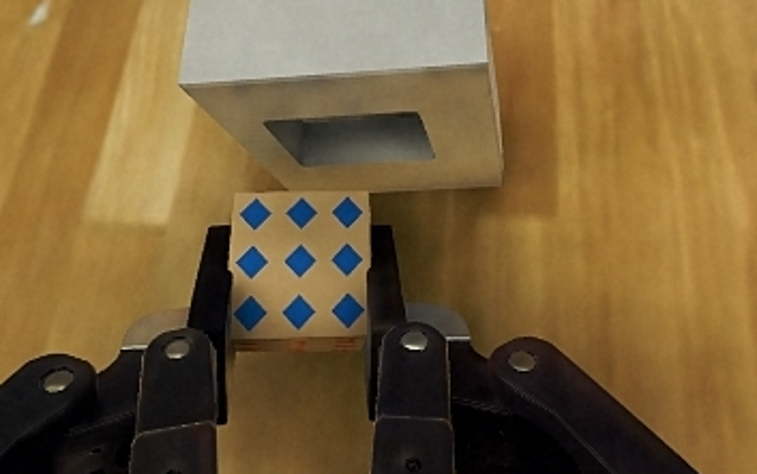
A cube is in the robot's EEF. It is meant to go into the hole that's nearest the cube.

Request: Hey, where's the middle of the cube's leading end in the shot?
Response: (303, 204)
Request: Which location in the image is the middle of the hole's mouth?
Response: (354, 141)
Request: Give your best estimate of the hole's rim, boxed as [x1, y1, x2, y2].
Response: [260, 111, 436, 167]
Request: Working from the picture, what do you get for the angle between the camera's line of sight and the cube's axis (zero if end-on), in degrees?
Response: 76 degrees
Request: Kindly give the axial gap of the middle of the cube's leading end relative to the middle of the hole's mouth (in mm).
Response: 10.2 mm
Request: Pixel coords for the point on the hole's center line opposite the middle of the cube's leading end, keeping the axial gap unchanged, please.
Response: (353, 186)
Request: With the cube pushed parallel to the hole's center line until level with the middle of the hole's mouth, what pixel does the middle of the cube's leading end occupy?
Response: (306, 162)
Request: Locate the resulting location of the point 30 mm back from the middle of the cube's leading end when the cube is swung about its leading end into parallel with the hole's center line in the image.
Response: (296, 343)
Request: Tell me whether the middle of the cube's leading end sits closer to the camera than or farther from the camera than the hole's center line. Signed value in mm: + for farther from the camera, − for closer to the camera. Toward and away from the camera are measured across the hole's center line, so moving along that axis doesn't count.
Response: +16.2
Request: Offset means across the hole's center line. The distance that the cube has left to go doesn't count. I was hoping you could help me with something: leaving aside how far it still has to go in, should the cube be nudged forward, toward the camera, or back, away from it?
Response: forward
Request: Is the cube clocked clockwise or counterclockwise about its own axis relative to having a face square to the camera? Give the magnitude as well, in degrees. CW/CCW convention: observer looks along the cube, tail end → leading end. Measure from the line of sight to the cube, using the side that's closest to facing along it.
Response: Counterclockwise, 1 degree
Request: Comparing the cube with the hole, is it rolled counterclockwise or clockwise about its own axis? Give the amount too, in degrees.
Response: Clockwise, 14 degrees
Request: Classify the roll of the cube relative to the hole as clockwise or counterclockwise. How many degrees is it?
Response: Clockwise, 14 degrees
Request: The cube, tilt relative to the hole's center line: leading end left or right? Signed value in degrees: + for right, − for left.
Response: 0
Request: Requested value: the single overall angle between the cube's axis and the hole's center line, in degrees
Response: 0 degrees
